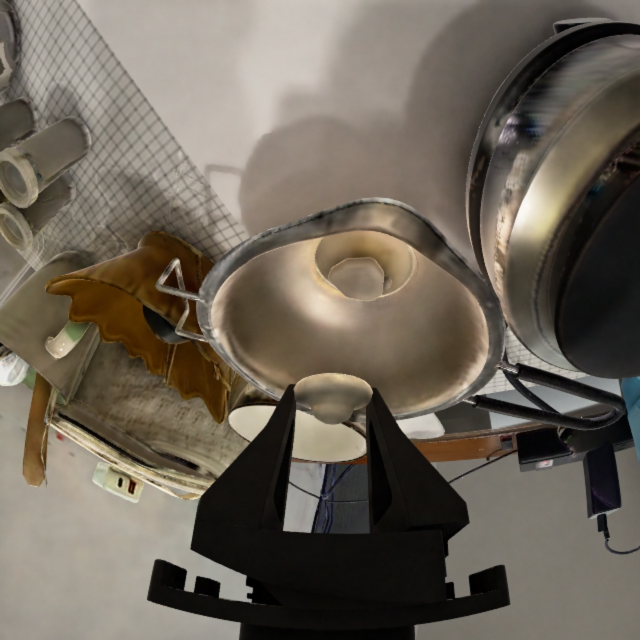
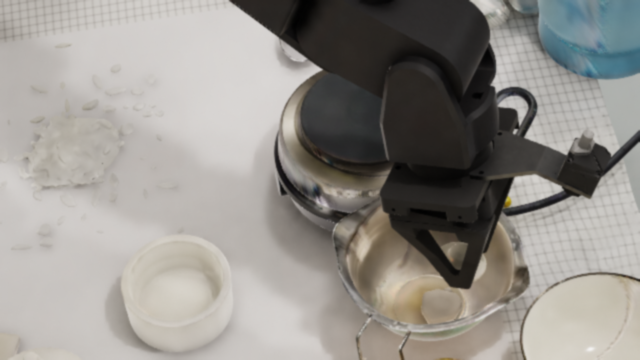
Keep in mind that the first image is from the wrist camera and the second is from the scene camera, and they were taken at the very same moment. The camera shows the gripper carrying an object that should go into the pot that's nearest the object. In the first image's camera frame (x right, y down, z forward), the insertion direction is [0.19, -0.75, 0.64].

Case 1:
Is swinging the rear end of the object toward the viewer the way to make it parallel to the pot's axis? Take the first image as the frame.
yes

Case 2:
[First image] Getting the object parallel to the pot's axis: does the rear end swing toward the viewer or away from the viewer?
toward

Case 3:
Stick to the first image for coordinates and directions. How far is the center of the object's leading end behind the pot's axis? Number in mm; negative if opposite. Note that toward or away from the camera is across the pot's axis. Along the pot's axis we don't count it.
22.4

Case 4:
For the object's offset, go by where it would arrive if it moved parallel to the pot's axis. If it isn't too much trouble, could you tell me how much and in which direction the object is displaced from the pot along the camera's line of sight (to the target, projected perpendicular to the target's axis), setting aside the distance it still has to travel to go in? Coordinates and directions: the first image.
22.4 mm away from the camera

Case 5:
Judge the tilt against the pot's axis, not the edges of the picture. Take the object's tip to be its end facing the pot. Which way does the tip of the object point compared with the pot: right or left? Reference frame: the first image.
Left

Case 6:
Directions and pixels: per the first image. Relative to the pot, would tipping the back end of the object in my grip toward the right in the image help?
No
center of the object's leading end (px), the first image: [333, 387]
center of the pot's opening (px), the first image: [349, 355]
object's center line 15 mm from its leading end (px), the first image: [332, 418]
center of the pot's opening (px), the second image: [430, 256]
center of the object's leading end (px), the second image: [459, 266]
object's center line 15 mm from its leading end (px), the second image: [462, 251]
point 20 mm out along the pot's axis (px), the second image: [429, 238]
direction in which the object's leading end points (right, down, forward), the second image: [-0.09, 0.71, 0.70]
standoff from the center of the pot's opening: 3.9 mm
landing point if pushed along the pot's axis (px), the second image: [459, 269]
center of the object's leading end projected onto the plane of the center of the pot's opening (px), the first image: [334, 380]
